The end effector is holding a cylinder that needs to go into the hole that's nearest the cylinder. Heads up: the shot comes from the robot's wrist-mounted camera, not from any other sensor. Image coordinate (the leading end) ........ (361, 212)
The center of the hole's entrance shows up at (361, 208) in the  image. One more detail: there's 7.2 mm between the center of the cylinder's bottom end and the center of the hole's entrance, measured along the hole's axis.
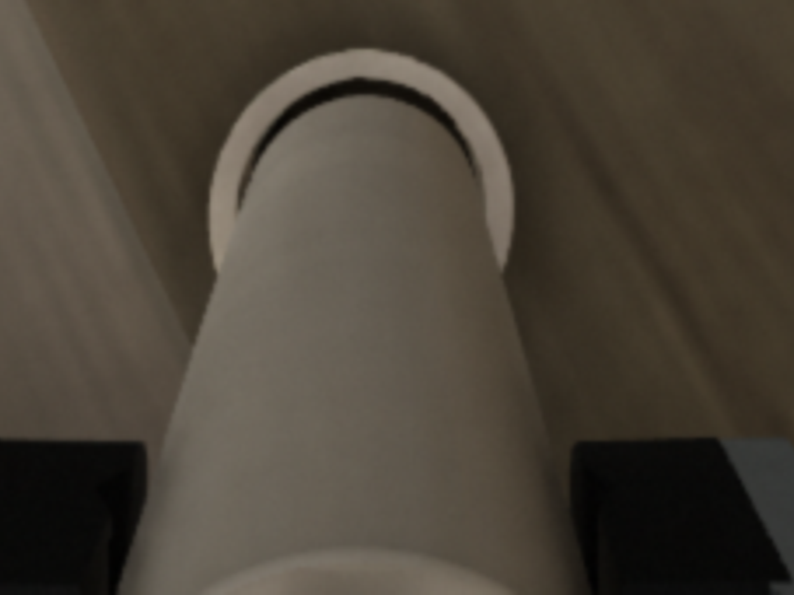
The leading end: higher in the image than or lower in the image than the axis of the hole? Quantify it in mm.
0.4 mm higher
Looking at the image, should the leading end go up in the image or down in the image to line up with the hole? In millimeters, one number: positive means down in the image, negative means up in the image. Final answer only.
+0.4
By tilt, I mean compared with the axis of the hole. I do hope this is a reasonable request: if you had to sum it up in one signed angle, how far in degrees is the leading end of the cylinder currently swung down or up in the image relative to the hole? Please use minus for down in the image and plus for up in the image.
+13°
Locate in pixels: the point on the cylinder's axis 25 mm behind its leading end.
(358, 300)
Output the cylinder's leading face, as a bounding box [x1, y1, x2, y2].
[244, 94, 477, 331]
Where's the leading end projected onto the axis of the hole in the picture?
(361, 216)
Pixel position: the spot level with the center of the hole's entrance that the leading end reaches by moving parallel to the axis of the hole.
(361, 205)
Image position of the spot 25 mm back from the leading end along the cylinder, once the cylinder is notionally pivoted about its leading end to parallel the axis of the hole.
(361, 244)
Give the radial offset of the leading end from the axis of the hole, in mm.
0.4
